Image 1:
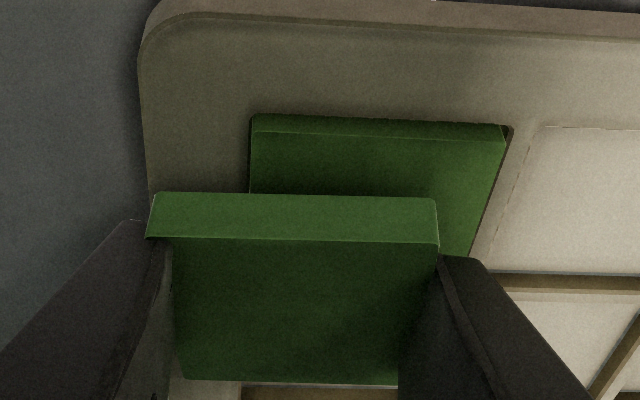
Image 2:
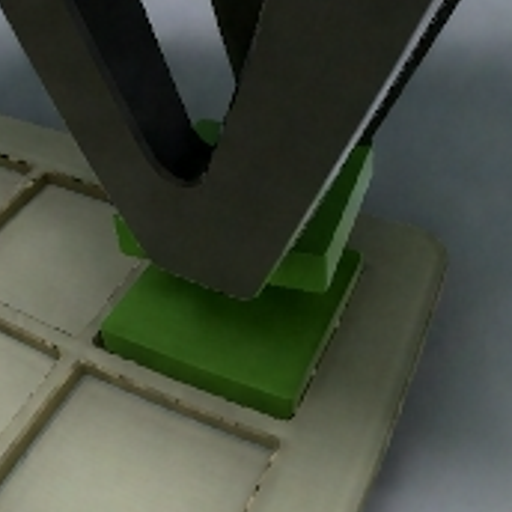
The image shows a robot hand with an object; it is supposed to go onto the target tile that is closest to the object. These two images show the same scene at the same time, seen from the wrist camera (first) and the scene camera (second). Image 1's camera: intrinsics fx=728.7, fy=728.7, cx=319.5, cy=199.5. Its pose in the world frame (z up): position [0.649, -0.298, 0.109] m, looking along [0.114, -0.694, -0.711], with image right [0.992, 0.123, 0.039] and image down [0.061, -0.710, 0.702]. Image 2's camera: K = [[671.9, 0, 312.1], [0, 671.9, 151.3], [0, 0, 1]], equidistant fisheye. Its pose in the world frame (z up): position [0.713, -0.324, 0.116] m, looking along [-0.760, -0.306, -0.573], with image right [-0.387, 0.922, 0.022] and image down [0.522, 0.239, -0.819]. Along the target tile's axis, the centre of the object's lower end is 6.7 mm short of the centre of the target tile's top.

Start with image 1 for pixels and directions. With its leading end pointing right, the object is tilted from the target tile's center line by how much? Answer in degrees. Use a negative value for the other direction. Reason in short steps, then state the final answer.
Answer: Leading end at (297,276)
10 mm back along its center line: (291,364)
If it were straight, that would be at (299,361)
The difference has a component of 7.9 px left
At about 10.86 px/mm, that's 7.9 / 10.86 = 0.7 mm
Its rear end leans asin(0.7 / 10) = 4° that way, so its leading end points right
Answer: 4
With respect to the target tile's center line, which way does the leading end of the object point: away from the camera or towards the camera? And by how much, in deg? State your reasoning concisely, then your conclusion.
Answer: If it were straight, the object would be seen about 51° from end-on
It's seen about 54° from end-on
Its rear end leans 54 - 51 = 3° away from the camera, so its leading end points towards the camera
Answer: Towards, 3°
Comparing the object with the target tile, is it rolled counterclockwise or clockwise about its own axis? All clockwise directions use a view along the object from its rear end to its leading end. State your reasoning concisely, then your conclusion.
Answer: Across its leading end, its midline runs from (174,273) to (421,279)
Matched to the target tile, that would run from (173,266) to (419,286)
So it's rolled about 5° counterclockwise
Answer: Counterclockwise
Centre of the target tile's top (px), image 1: (364,226)
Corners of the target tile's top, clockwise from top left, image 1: (250,129), (510,142), (452,301), (244,295)
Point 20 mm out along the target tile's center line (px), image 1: (382,390)
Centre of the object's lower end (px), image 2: (254,211)
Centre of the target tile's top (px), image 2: (236,289)
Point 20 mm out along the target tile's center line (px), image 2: (227,157)
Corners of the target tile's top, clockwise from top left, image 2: (196,204), (366,251), (292,401), (95,327)
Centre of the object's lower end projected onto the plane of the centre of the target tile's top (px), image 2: (256,250)
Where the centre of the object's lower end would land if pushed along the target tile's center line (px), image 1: (296,228)
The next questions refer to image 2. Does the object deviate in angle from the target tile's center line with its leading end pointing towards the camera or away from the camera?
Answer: Towards
